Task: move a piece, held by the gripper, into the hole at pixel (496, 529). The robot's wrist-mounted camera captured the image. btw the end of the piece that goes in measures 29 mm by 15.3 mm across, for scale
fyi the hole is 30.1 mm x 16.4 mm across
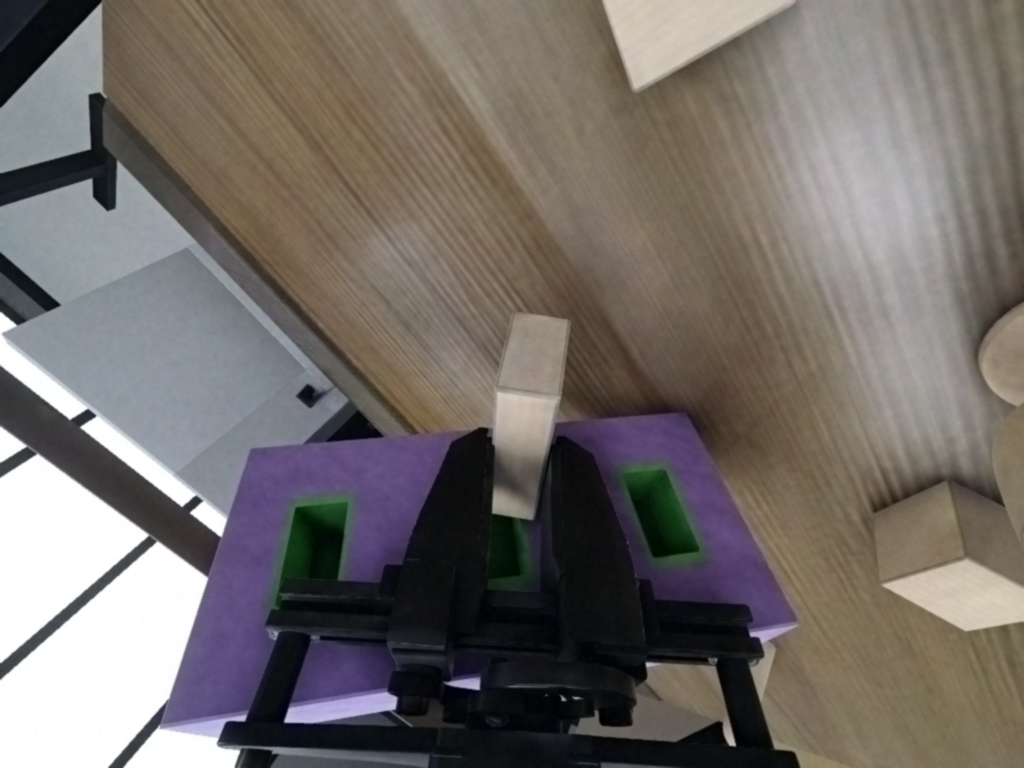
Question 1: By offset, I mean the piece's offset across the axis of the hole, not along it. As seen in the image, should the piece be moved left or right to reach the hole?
Left
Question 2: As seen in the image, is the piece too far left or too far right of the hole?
Too far right
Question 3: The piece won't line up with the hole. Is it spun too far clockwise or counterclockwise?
It's spun 17.3° too far clockwise.
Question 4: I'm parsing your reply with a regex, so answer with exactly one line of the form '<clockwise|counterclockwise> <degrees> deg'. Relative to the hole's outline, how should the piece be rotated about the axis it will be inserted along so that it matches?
counterclockwise 17.3 deg
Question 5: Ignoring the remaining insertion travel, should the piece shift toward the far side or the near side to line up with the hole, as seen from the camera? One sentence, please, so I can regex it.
It should shift toward the near side.
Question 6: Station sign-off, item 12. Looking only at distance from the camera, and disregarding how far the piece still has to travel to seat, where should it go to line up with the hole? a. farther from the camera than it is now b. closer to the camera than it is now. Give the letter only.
b
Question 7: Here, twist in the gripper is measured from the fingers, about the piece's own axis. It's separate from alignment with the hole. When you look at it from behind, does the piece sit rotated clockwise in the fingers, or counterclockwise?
clockwise
